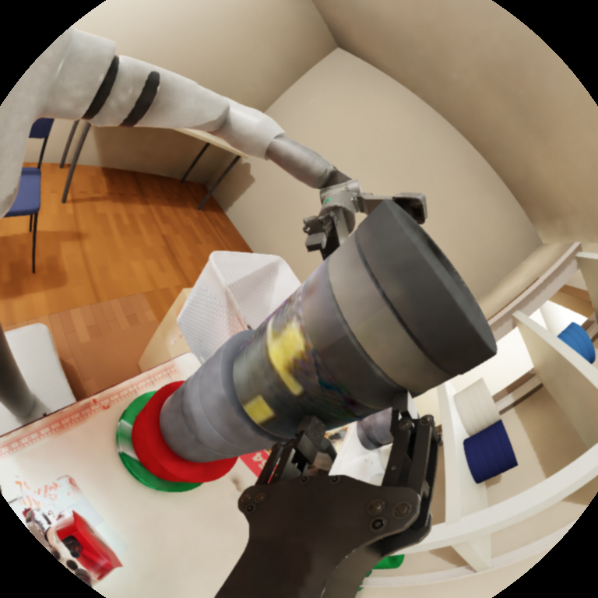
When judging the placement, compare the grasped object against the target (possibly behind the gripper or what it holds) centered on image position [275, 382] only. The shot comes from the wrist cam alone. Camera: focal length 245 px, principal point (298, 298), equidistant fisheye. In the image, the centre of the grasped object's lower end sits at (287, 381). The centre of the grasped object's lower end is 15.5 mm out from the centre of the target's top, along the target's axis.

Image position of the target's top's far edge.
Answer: (305, 365)
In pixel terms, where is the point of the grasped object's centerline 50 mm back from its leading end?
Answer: (319, 361)
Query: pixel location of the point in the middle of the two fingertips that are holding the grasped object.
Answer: (357, 411)
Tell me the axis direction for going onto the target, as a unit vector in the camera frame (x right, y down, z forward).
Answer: [-0.69, 0.57, 0.44]
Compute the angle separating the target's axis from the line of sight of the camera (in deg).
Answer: 48°
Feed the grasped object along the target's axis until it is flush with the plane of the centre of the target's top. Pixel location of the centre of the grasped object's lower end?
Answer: (276, 387)
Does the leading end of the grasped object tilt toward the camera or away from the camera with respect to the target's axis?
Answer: Away
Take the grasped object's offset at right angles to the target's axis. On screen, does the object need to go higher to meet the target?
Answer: Yes
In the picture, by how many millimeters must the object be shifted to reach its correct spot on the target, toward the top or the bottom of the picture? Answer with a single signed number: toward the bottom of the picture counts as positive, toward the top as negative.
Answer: -5.6 mm
